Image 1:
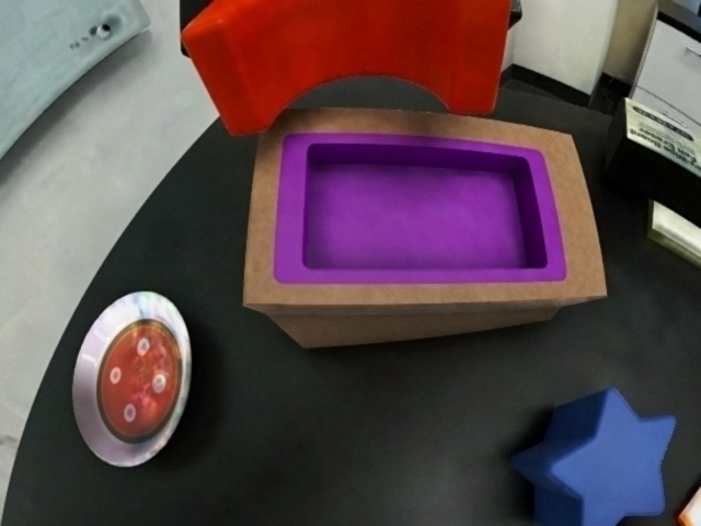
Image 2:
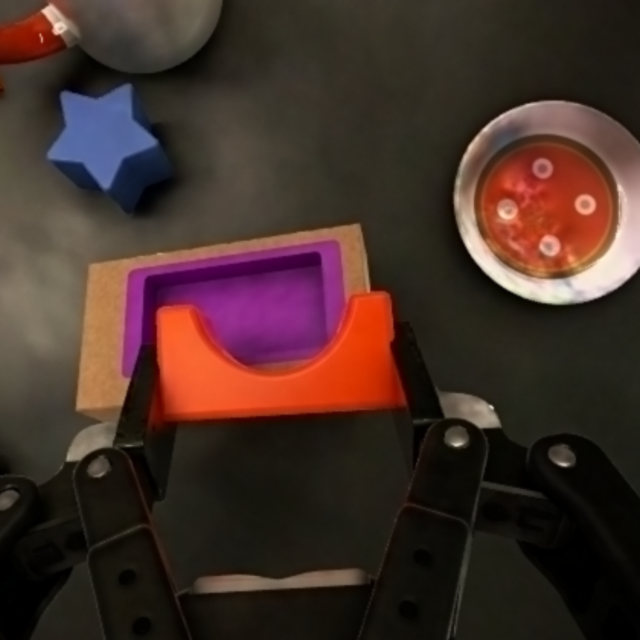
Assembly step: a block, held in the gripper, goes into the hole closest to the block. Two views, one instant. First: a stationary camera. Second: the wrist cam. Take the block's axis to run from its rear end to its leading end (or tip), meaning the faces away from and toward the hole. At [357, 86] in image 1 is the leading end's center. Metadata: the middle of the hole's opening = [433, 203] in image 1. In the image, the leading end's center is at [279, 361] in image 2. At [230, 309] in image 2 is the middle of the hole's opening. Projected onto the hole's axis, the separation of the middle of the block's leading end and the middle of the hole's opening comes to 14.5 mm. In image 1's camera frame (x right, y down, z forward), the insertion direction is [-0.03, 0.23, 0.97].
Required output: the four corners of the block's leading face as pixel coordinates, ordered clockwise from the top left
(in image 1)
[255, 76], [464, 56], [494, 117], [230, 140]
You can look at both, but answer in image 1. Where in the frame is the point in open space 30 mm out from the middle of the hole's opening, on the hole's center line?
[476, 137]
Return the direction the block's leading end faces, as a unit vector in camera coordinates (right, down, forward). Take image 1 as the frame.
[0.14, 0.45, 0.88]
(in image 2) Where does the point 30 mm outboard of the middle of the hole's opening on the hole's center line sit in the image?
[200, 273]
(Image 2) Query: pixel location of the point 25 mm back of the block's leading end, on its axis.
[275, 356]
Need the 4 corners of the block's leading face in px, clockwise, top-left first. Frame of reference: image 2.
[178, 320], [376, 306], [385, 405], [182, 417]
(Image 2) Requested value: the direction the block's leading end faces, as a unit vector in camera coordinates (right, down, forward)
[0.06, 0.15, 0.99]
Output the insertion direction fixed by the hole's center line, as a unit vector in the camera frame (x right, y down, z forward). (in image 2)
[0.25, 0.37, 0.90]
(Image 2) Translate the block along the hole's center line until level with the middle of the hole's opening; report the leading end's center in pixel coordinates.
[289, 374]
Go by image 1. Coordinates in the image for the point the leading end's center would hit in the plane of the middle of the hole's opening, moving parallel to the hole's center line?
[355, 121]
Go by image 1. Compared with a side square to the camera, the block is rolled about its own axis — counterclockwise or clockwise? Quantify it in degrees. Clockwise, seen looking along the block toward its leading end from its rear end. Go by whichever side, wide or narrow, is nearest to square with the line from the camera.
clockwise, 4°
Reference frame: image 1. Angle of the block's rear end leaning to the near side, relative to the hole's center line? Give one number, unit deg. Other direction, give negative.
-10
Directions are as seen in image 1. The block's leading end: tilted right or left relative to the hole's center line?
right
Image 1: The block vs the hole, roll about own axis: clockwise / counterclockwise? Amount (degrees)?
clockwise, 1°
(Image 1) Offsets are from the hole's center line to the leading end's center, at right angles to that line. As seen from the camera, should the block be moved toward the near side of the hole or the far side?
near
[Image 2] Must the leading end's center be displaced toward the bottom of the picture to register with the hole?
no
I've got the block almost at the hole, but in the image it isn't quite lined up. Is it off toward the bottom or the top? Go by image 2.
bottom
